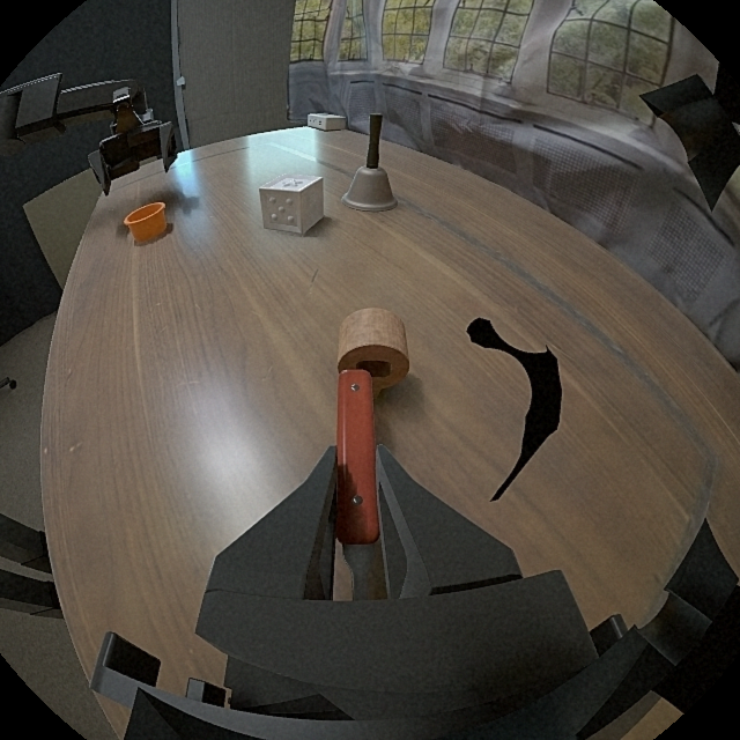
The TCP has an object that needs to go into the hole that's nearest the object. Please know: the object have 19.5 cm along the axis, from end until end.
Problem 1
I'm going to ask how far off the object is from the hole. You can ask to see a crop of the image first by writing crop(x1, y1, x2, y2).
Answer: crop(250, 350, 410, 510)
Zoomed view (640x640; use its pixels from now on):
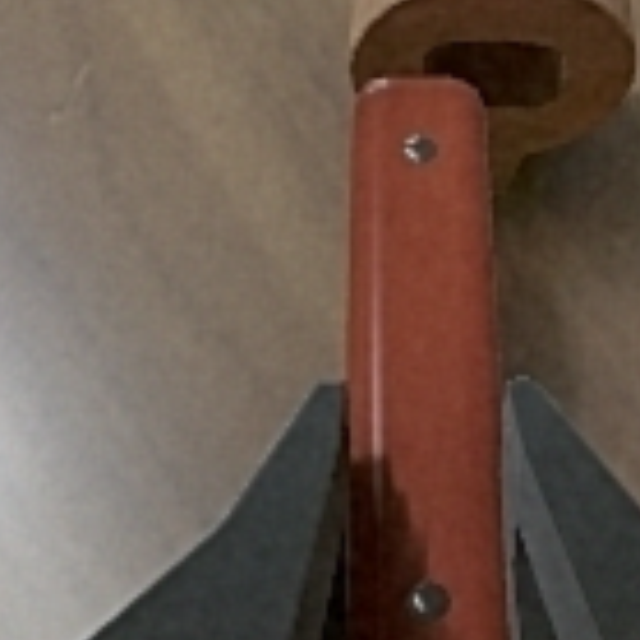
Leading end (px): [418, 92]
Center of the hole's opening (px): [492, 75]
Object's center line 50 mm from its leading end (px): [423, 441]
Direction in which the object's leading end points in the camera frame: [-0.04, -0.75, 0.67]
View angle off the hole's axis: 51°
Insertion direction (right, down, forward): [-0.02, -0.78, 0.62]
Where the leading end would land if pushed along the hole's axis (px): [419, 54]

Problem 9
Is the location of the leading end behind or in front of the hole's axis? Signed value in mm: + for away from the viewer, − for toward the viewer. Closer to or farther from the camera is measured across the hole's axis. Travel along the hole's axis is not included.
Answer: -4

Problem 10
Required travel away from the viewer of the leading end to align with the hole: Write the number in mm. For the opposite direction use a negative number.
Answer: +4

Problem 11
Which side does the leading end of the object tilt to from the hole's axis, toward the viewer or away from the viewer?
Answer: Away

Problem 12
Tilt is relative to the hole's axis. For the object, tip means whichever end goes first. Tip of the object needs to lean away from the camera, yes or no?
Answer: No

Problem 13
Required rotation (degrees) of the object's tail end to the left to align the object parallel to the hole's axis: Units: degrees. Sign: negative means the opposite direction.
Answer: +1
